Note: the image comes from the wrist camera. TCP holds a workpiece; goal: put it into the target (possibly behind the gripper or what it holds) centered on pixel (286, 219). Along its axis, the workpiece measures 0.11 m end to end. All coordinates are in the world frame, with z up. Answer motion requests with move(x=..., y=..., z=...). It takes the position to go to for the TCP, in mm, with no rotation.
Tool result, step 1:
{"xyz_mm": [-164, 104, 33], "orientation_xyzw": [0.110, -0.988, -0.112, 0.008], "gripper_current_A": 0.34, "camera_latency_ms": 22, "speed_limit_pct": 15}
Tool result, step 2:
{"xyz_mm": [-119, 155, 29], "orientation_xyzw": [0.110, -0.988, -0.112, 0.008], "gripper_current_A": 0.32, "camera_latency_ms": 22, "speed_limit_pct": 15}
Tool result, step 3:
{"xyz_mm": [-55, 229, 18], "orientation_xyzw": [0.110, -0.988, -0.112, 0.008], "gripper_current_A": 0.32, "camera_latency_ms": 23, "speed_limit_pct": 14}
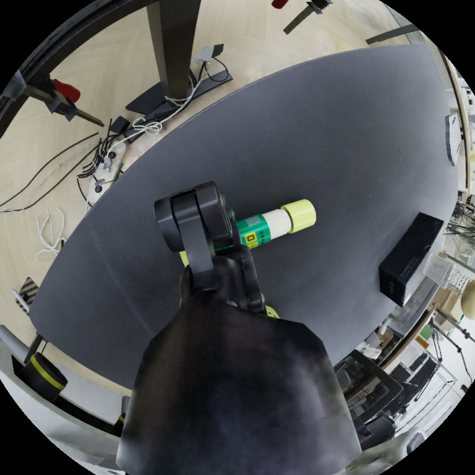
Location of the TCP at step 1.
[-164, 104, 33]

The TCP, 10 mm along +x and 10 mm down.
move(x=-45, y=229, z=8)
